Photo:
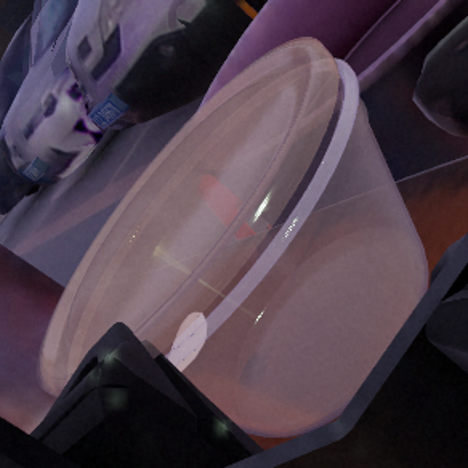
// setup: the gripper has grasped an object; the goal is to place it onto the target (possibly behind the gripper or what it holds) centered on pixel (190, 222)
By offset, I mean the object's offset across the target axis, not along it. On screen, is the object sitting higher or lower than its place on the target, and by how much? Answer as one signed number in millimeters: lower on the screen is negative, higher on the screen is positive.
-2.3 mm

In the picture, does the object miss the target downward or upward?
It misses downward in the picture.
